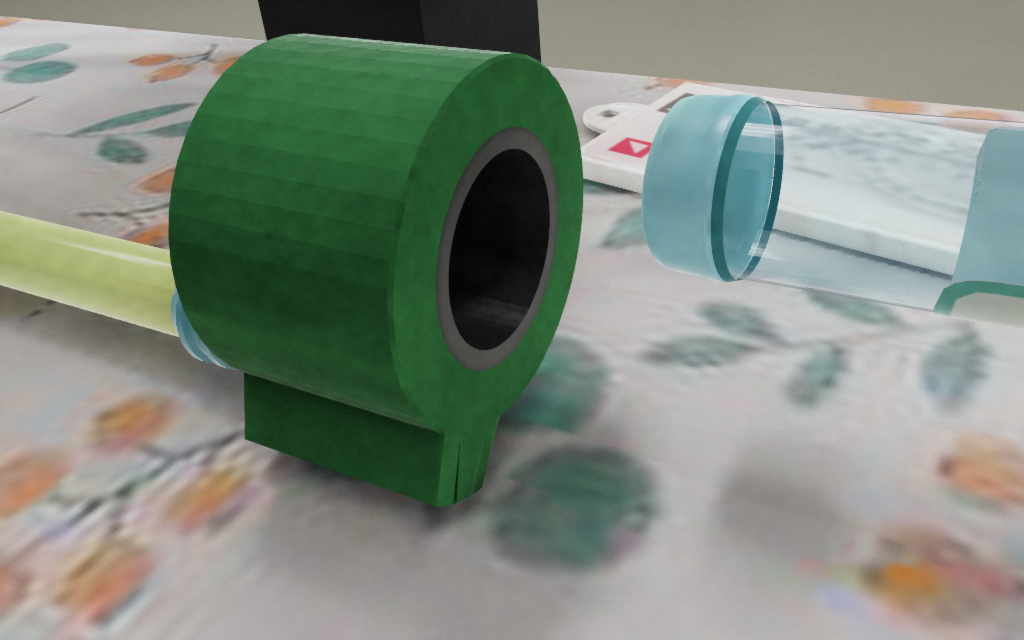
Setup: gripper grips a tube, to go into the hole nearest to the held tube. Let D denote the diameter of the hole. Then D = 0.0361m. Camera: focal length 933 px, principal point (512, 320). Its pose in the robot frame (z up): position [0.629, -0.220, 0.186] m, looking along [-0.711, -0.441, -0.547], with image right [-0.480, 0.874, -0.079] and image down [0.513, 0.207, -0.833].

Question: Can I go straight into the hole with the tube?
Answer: Not yet. Tilt the tube's rear end 3.7° away from the viewer, pivoting on its leading end. Shift the tube 17.1 mm toward the bottom of the picture and 14.9 mm toward the viewer. Then push it straight in.
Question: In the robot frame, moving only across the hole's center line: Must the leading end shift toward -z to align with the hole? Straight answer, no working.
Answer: yes
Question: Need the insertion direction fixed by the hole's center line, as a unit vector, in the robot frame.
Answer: [0.00, -1.00, 0.00]
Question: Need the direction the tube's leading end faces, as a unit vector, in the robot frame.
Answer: [-0.05, -1.00, -0.05]
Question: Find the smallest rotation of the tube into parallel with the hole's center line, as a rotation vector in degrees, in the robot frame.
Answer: [-3, 0, 3]
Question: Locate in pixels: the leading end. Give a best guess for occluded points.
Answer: (674, 182)
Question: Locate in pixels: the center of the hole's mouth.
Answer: (503, 251)
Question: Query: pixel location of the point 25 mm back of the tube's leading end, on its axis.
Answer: (815, 199)
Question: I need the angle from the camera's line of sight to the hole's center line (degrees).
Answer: 62.4
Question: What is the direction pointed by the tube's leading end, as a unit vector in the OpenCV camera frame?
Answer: [-0.85, -0.19, 0.50]
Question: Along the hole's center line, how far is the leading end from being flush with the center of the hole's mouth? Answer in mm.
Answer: 23.8 mm
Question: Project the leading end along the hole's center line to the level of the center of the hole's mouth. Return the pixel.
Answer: (555, 164)
